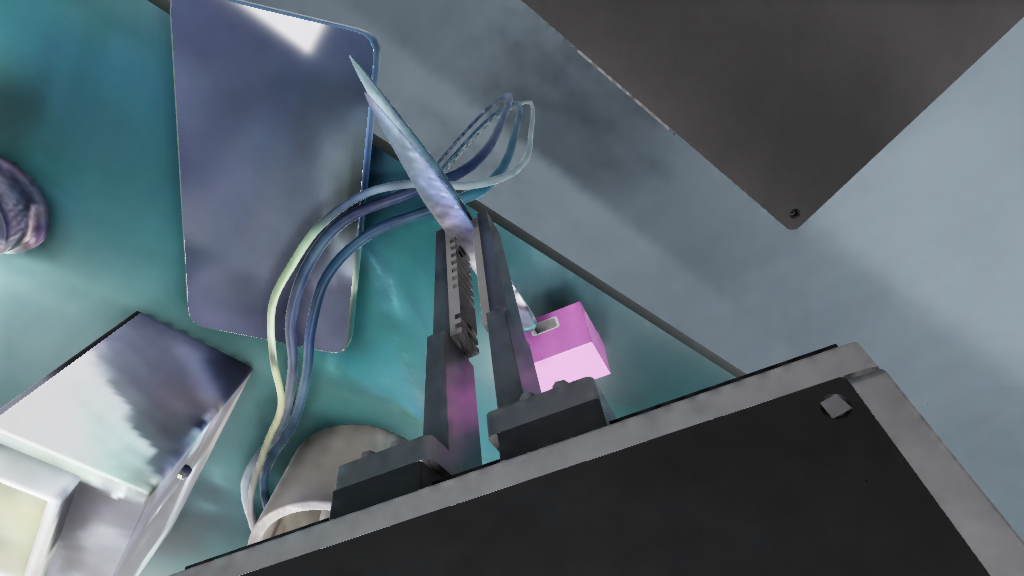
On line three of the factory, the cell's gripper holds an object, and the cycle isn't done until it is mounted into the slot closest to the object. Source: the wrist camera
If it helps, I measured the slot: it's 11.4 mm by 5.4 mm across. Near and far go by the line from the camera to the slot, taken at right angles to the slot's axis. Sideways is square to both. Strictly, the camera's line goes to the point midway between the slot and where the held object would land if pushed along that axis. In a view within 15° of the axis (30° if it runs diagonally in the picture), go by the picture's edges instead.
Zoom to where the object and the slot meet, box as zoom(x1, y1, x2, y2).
zoom(490, 290, 590, 390)
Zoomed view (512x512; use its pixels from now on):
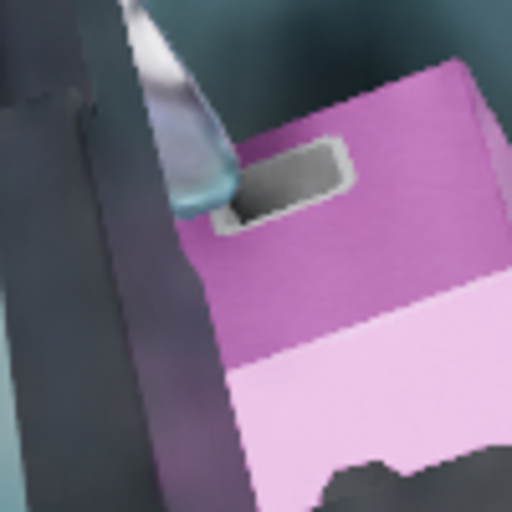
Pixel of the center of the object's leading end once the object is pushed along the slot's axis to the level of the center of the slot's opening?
[212, 211]
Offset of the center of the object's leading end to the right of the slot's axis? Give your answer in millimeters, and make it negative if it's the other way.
-6.2
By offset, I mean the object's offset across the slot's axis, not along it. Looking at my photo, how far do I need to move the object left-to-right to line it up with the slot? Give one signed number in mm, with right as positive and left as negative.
+6.2 mm
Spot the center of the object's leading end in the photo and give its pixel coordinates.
[204, 200]
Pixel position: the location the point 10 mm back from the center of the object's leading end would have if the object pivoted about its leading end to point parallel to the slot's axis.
[160, 140]
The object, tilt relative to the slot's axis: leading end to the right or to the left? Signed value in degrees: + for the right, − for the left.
-1
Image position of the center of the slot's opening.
[279, 185]
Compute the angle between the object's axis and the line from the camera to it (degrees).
41
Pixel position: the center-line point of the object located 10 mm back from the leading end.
[160, 137]
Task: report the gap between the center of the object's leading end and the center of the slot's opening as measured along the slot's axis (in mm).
1.9
